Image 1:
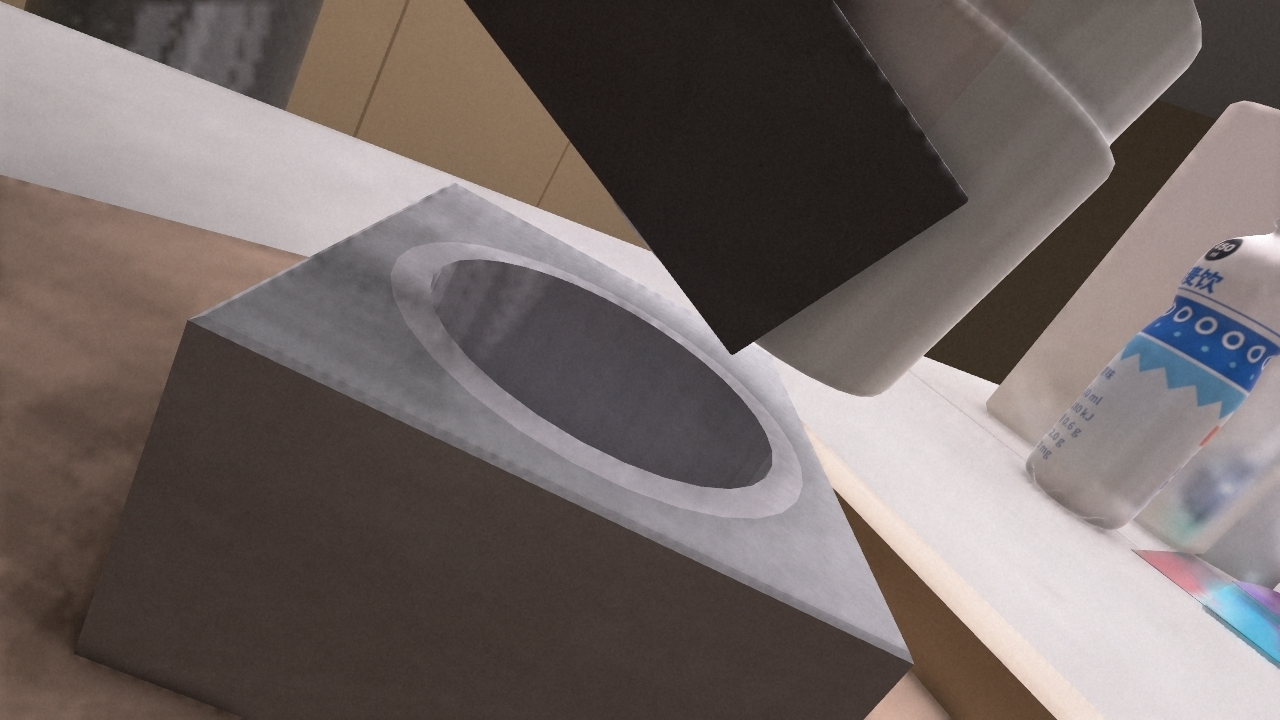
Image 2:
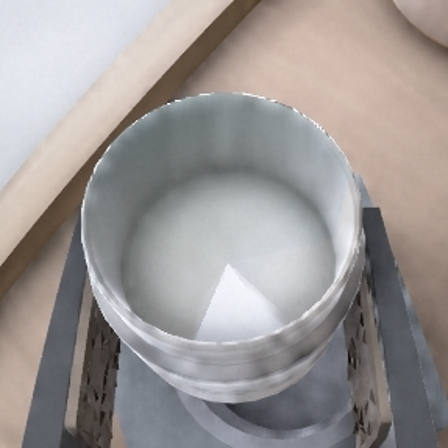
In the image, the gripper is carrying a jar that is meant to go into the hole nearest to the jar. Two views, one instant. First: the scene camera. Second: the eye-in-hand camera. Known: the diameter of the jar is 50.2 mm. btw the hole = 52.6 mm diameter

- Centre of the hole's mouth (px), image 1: [611, 360]
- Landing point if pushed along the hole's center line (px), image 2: [241, 308]
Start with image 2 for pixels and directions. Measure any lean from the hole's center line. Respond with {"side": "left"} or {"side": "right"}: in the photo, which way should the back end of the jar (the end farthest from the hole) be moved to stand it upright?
{"side": "left"}
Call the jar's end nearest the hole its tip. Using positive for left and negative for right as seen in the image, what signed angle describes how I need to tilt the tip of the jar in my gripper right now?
-4.8°
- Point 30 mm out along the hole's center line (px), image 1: [724, 167]
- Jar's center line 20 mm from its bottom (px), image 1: [842, 159]
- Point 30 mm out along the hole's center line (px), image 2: [274, 330]
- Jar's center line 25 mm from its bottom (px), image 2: [227, 262]
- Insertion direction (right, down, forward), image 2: [0.14, 0.27, 0.95]
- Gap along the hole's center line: 18.6 mm
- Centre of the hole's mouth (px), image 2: [280, 340]
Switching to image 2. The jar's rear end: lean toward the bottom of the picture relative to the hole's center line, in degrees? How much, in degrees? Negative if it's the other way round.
-7.8
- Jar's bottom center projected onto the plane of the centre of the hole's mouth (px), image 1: [680, 377]
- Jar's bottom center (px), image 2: [232, 298]
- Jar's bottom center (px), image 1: [746, 274]
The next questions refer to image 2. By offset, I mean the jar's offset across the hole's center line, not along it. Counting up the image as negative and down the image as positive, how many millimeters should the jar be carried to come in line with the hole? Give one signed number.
+8.9 mm
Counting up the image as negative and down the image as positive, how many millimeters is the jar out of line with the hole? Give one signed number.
-8.9 mm
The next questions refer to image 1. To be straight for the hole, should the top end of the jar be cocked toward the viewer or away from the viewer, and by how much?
Away from the viewer, 5.6°
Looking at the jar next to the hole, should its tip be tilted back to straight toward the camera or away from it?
Its tip should be tilted back toward the camera.
